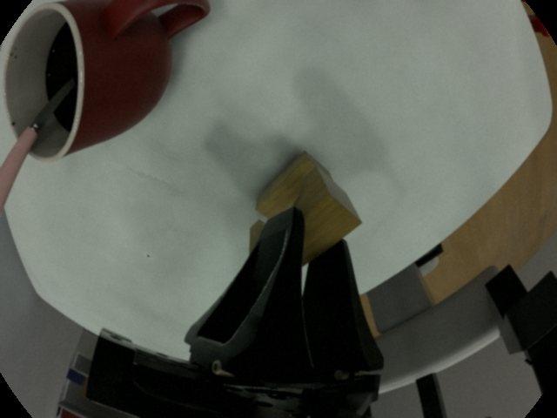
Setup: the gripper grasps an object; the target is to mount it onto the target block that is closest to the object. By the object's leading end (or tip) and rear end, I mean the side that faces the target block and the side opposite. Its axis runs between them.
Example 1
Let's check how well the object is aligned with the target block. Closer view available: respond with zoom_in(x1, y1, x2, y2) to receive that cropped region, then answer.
zoom_in(190, 120, 380, 310)
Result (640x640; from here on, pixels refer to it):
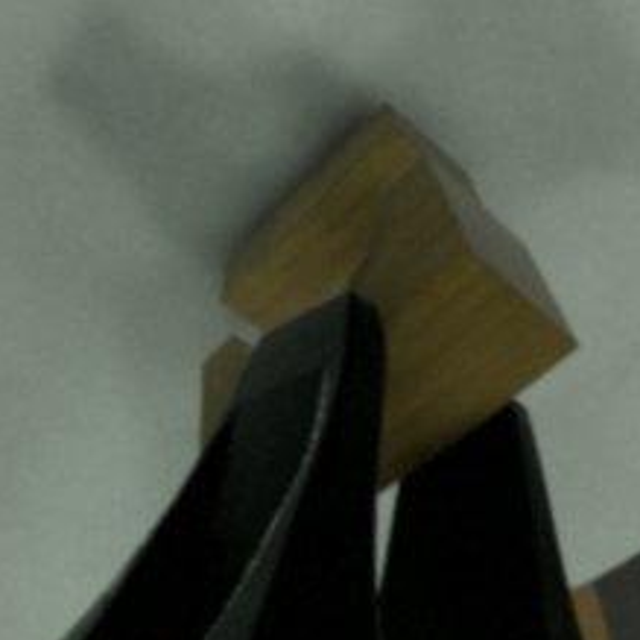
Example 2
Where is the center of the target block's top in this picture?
[347, 255]
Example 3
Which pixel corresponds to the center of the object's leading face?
[360, 306]
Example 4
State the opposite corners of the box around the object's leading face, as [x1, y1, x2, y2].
[200, 151, 527, 426]
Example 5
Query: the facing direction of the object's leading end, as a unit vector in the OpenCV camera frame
[-0.08, -0.61, 0.79]
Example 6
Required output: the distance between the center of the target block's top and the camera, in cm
16.5 cm
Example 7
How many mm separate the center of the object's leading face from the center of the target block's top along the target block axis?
29.2 mm
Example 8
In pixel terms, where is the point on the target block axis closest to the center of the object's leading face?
[356, 339]
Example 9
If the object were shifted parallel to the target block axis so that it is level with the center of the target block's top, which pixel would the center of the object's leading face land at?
[350, 225]
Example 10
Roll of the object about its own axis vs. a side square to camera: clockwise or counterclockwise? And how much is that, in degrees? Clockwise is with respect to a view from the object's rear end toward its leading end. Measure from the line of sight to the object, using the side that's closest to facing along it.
counterclockwise, 35°
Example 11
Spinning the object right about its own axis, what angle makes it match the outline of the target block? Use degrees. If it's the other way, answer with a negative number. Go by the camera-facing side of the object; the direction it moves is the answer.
-1
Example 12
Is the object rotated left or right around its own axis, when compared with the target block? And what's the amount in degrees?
right, 1°
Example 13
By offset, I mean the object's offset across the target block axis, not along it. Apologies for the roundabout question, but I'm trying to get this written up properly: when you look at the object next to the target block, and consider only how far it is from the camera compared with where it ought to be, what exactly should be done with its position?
Move it farther from the camera
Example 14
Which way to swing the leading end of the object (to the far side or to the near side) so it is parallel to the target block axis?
far side
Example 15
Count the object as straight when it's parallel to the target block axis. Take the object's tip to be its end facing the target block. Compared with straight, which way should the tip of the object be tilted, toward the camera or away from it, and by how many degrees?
Away from the camera, 3°
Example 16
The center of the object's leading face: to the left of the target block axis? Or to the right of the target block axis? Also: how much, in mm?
right, 1.4 mm
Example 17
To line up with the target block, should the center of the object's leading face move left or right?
left
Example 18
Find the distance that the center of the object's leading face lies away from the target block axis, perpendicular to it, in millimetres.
7.6 mm
